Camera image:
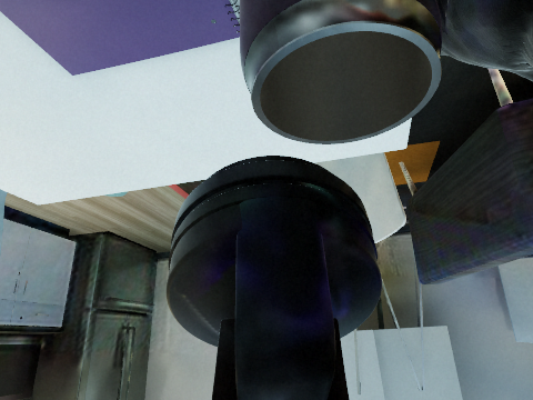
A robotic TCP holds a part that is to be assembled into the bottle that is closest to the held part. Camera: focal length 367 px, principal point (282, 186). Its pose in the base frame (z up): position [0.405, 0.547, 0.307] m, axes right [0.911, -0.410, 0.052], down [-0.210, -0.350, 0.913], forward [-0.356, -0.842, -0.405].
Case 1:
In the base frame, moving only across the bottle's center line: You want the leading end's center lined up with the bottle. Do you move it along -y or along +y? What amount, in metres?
0.0069 m +y

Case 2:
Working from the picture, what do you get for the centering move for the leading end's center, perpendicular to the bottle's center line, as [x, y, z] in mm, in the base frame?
[38.8, 6.9, 0.0]

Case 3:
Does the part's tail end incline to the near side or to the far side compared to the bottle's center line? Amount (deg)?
27° to the near side

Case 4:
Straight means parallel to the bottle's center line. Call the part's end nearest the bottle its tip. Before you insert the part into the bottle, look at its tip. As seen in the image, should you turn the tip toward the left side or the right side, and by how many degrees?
The right side, 3 degrees

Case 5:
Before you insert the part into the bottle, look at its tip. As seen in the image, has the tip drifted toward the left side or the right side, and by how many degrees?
The left side, 3 degrees

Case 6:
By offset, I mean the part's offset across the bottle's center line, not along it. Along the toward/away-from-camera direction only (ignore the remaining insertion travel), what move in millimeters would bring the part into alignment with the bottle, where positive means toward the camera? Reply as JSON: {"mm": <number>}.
{"mm": 18.6}

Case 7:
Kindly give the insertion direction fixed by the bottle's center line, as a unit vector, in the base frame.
[0.00, 0.00, -1.00]
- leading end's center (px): (272, 223)
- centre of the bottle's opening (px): (343, 97)
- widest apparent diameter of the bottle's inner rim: 174 px
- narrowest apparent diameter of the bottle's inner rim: 106 px
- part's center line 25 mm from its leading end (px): (274, 272)
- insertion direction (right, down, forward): [-0.05, -0.91, 0.41]
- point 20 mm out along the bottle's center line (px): (349, 138)
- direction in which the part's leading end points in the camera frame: [-0.05, -0.63, 0.77]
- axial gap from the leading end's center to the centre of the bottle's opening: 0.0466 m
